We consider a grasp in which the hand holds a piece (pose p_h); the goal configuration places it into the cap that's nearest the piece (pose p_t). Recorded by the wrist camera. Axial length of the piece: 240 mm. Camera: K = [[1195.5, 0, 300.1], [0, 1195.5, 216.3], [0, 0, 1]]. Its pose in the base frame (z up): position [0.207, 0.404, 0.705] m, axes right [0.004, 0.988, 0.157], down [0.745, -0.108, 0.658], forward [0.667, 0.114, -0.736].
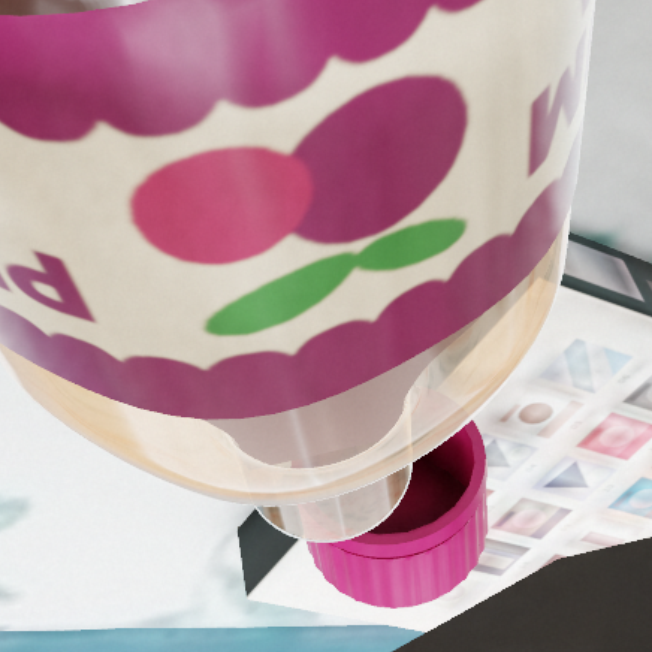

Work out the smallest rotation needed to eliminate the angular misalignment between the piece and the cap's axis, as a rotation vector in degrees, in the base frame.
[2, -12, 0]
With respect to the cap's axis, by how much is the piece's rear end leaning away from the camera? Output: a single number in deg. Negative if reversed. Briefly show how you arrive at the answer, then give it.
If it were straight, the piece would be seen about 37° from end-on
It's seen about 25° from end-on
Its rear end leans 37 - 25 = 12° closer to the camera, so its leading end points farther from the camera
So: -12
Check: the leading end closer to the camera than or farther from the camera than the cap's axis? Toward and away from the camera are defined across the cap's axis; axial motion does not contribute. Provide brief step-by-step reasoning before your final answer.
Leading end at [327, 460], cap at [387, 459]
Gap along the axis ≈ 9.4 mm
Pushed straight in, it lands at [335, 496]
Its miss has a component of 25.8 px closer to the camera
Scale that way ≈ 5.36 px/mm
Offset = 25.8 / 5.36 = 4.8 mm
So: Closer
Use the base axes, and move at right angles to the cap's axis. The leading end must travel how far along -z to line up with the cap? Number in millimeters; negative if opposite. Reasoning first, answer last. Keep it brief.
Move right ≈ 8.9 mm, along [-0.15, 0.99, 0.03]
Move farther from the camera ≈ 4.8 mm, along [0.01, 0.03, -1.00]
z: 8.9 × 0.03 + 4.8 × -1.0 = -4.5 mm
So: 4.5
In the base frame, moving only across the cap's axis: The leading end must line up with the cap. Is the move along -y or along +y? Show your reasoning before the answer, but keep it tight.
Move right ≈ 8.9 mm, along [-0.15, 0.99, 0.03]
Move farther from the camera ≈ 4.8 mm, along [0.01, 0.03, -1.00]
y: 8.9 × 0.99 + 4.8 × 0.03 = 9.0 mm
So: +y
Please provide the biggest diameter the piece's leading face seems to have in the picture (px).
171
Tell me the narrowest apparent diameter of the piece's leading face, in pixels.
157
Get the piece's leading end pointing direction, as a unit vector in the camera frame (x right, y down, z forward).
[0.12, 0.58, 0.81]
